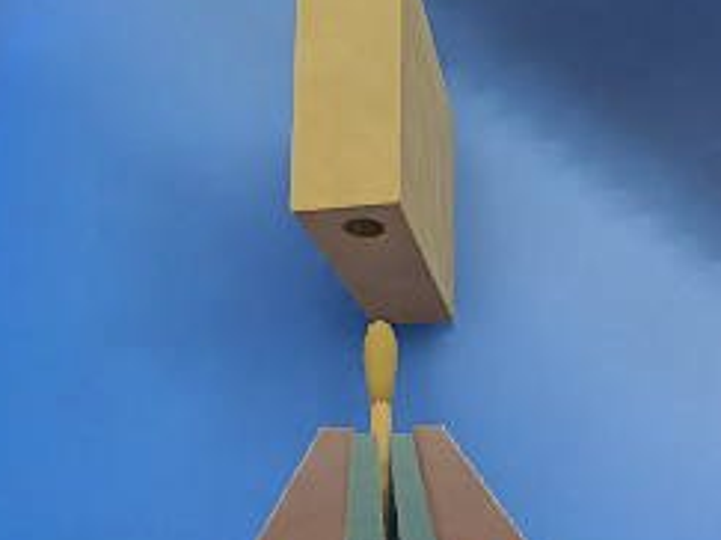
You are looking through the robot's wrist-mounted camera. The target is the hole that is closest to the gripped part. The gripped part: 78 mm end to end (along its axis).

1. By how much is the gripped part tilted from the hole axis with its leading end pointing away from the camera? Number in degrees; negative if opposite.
11
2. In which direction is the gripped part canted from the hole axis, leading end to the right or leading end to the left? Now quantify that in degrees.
1° left
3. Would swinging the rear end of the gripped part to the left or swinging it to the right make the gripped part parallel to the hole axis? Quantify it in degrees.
1° left
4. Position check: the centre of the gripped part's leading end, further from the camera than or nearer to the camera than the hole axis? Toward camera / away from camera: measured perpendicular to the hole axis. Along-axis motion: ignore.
Further
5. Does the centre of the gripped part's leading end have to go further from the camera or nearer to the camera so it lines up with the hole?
Nearer
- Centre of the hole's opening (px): (363, 228)
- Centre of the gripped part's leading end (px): (380, 323)
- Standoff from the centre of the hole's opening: 12.7 mm
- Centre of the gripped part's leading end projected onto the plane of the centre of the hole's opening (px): (381, 241)
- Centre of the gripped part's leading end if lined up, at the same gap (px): (362, 312)
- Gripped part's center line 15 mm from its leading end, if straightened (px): (378, 423)
